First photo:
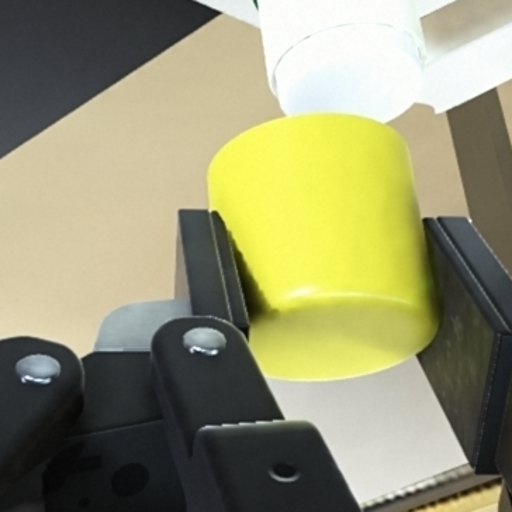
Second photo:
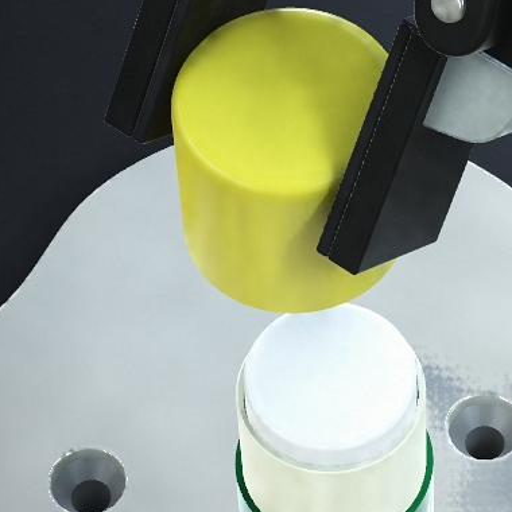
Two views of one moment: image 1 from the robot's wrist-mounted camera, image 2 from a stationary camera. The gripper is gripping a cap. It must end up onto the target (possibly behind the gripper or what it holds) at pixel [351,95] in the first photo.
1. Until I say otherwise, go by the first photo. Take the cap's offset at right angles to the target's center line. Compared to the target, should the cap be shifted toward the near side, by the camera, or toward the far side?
Toward the far side, 10.4 mm.

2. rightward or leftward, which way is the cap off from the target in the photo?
leftward
